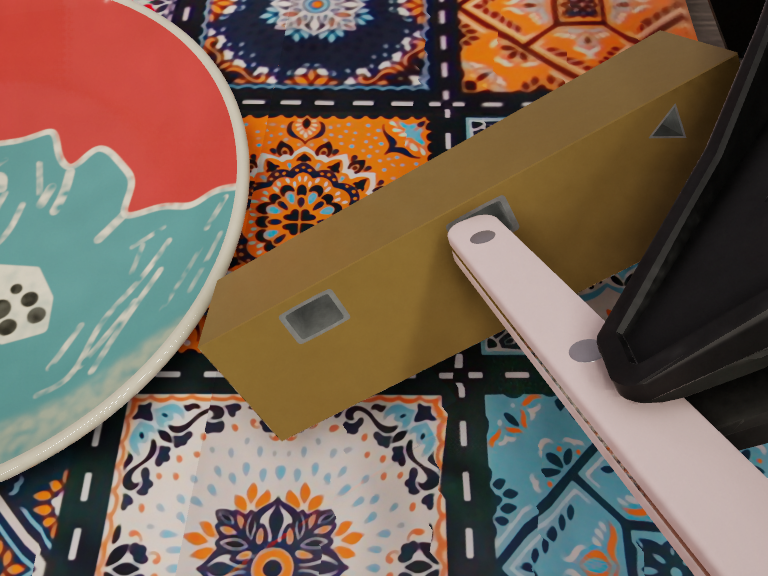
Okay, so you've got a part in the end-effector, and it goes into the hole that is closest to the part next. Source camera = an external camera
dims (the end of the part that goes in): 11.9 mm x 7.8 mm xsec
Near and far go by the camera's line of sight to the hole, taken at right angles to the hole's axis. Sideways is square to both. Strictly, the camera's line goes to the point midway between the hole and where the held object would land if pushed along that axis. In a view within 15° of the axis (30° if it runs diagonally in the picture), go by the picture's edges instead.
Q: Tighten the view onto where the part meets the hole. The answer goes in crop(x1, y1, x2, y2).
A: crop(380, 150, 550, 320)
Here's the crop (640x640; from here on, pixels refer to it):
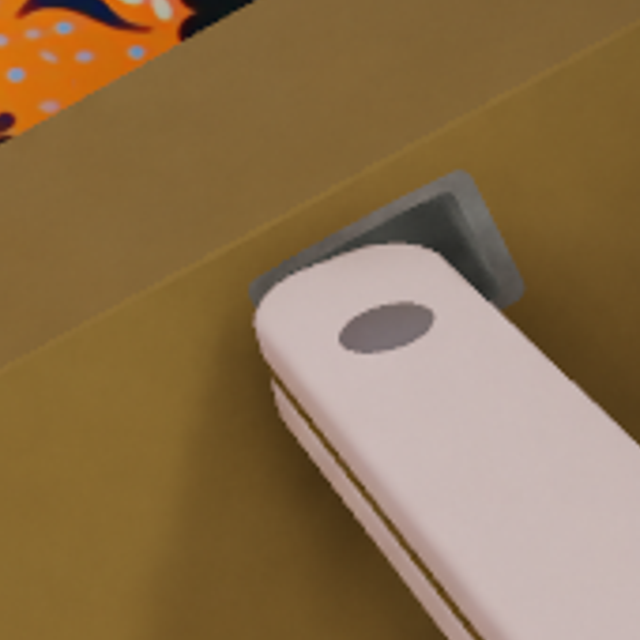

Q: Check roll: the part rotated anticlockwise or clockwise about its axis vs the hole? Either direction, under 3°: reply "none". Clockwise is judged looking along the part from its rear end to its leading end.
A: Clockwise

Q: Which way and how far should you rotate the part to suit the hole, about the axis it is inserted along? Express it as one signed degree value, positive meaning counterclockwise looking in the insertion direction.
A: +11.6°

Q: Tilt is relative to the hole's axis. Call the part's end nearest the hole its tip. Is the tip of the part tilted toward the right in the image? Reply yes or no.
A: no

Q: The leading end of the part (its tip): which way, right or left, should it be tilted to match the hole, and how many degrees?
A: Right, 7.3°

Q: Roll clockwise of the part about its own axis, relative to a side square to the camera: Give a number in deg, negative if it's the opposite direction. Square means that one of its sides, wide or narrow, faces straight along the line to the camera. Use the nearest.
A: 22.9
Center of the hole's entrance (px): [387, 289]
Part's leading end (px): [336, 311]
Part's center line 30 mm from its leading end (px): [532, 533]
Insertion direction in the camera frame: [-0.09, -0.49, 0.87]
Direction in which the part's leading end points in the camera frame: [-0.22, -0.45, 0.87]
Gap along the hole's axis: 0.18 cm
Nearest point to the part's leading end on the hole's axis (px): [393, 301]
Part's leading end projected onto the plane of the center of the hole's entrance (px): [330, 299]
